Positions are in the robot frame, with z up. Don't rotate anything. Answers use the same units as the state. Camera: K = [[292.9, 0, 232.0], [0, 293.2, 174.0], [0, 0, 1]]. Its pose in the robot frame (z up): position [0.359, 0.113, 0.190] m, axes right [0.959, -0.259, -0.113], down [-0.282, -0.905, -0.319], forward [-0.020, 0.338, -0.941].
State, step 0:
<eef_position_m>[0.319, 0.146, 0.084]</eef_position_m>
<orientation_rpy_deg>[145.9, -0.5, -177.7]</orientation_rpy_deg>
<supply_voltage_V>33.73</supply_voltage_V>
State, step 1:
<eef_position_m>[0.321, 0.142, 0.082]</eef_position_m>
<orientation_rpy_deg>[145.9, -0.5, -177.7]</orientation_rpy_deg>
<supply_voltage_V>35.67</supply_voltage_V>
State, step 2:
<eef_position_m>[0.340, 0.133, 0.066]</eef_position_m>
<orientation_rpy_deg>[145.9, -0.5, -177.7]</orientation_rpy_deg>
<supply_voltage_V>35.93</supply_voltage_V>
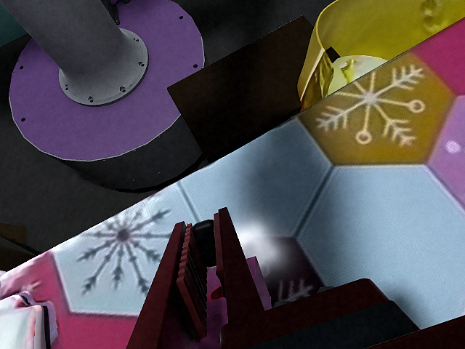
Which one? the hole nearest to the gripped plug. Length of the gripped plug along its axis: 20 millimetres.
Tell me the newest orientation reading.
[145.9, -0.5, -177.7]

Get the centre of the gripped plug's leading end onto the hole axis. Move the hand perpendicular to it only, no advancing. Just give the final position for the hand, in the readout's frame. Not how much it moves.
[0.339, 0.135, 0.062]

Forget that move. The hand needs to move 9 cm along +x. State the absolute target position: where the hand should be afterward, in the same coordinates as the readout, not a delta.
[0.430, 0.133, 0.066]
